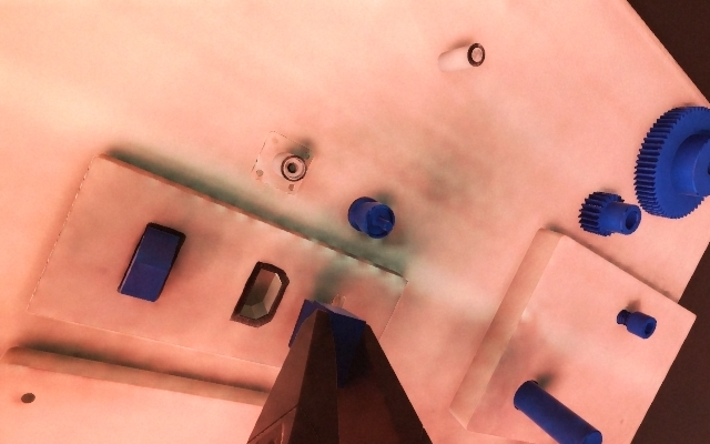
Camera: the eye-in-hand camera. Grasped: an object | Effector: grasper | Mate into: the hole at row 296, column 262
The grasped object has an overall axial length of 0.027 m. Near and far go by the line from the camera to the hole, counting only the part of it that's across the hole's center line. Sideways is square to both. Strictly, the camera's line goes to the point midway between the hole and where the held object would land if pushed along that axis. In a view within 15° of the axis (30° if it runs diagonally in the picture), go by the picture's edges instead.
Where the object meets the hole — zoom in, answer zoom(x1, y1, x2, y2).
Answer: zoom(220, 230, 400, 410)
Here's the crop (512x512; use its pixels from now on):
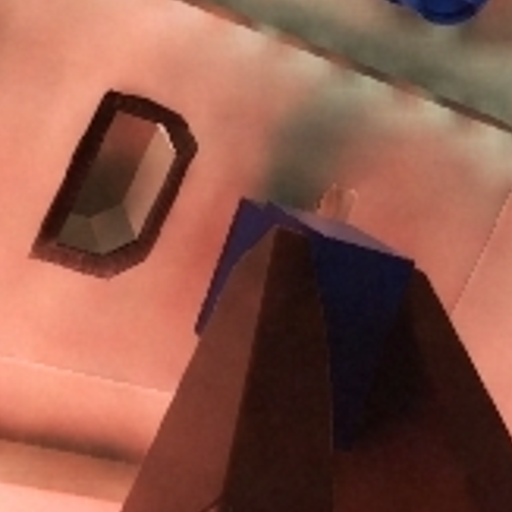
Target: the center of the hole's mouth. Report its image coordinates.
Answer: (122, 188)
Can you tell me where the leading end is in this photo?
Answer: (248, 271)
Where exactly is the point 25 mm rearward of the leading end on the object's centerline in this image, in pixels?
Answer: (330, 338)
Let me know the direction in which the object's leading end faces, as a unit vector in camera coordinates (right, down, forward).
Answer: [-0.46, -0.05, 0.88]
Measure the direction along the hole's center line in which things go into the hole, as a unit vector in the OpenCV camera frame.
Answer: [-0.39, -0.23, 0.89]
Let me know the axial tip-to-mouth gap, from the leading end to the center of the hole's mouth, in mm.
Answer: 5.3 mm
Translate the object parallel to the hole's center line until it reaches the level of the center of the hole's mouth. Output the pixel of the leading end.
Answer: (236, 252)
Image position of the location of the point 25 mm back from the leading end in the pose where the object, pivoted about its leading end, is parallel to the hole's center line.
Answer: (311, 380)
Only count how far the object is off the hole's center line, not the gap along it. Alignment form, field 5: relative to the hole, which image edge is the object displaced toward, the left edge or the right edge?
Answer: Right edge
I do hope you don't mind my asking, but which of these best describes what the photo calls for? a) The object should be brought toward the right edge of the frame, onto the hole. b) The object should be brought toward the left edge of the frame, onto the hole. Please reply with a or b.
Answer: b
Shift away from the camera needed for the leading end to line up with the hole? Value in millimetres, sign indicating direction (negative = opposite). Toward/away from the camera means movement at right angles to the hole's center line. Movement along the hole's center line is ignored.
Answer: -16.1
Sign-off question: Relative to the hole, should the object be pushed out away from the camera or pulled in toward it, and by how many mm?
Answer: In toward the camera, 16.1 mm
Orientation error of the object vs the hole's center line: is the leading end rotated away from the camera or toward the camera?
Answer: away
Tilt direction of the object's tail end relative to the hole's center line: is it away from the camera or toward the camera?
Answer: toward
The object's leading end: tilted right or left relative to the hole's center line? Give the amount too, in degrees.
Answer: left, 9 degrees
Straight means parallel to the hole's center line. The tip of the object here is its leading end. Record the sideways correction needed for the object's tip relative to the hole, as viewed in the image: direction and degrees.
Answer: Right, 9°
